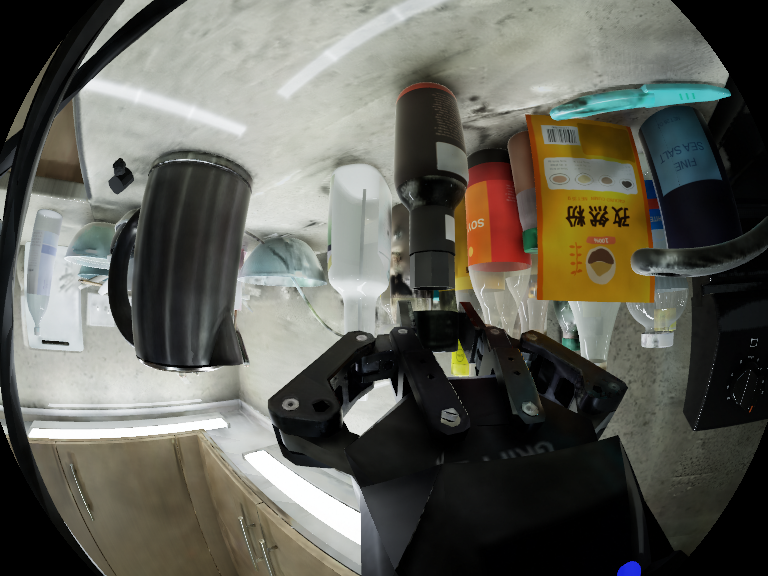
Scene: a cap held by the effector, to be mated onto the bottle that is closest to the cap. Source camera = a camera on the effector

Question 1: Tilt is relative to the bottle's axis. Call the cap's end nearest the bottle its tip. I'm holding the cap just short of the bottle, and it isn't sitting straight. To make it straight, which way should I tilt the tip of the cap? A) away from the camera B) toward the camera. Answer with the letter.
B
